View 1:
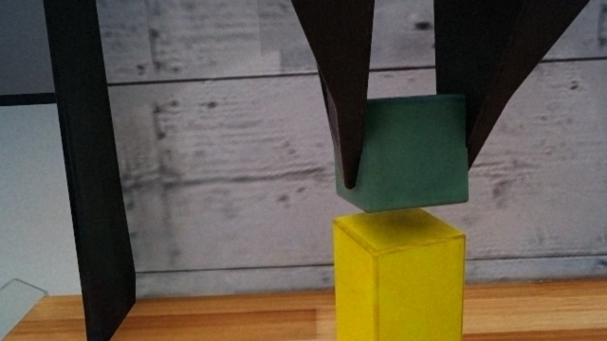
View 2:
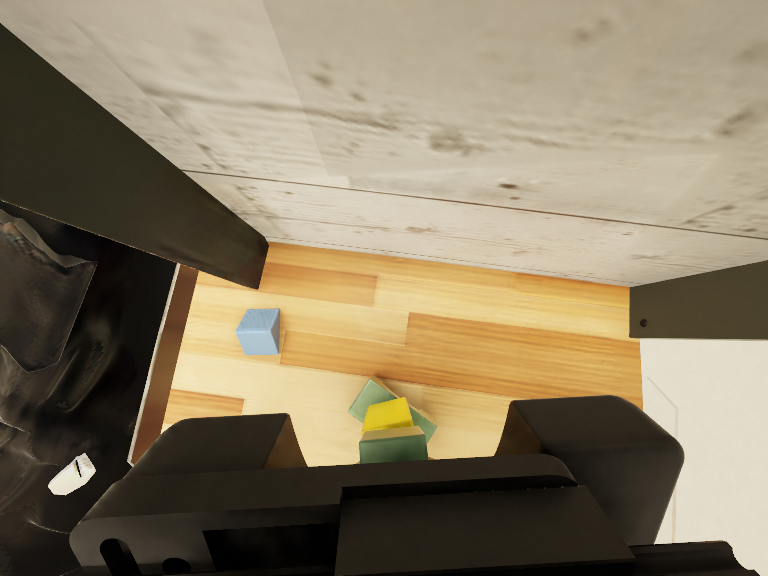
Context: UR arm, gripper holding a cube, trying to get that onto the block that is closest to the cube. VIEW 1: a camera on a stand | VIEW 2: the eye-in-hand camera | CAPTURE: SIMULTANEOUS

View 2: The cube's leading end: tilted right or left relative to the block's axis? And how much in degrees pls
left, 1°
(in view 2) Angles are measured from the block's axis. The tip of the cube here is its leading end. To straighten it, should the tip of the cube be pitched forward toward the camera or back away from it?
The tip should be pitched forward toward the camera.
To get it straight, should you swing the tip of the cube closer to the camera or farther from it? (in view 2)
closer
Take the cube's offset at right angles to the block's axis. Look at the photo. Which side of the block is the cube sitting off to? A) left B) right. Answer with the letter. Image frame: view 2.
B
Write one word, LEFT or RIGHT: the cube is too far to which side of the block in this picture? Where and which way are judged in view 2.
RIGHT
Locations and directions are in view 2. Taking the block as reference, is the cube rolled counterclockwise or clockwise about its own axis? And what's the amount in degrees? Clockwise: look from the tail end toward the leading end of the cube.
clockwise, 8°
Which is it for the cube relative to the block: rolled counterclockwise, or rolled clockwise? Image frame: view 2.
clockwise
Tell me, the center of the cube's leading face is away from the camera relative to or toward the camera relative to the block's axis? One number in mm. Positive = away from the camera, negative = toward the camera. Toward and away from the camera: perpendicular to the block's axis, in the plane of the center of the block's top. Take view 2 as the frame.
0.3
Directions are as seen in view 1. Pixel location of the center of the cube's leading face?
(398, 199)
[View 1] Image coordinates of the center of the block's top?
(395, 224)
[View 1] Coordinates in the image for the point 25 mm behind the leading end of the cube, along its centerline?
(394, 112)
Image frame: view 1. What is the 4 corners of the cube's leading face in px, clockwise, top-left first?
(335, 196), (424, 187), (470, 203), (365, 214)
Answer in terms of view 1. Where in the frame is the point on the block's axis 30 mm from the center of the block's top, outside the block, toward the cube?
(395, 123)
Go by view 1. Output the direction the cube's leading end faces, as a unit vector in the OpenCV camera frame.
[0.06, 0.99, 0.13]
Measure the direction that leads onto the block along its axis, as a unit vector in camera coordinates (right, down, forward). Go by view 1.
[0.05, 0.96, 0.28]
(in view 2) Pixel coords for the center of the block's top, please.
(392, 452)
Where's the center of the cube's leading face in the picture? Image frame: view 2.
(394, 459)
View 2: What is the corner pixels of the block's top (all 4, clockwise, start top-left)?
(360, 431), (411, 418), (425, 474), (372, 487)
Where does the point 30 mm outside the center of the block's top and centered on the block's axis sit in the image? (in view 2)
(393, 479)
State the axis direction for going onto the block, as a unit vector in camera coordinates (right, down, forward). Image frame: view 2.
[0.01, 0.15, 0.99]
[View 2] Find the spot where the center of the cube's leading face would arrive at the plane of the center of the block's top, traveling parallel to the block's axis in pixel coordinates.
(393, 453)
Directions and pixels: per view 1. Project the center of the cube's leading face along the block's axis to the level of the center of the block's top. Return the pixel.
(398, 224)
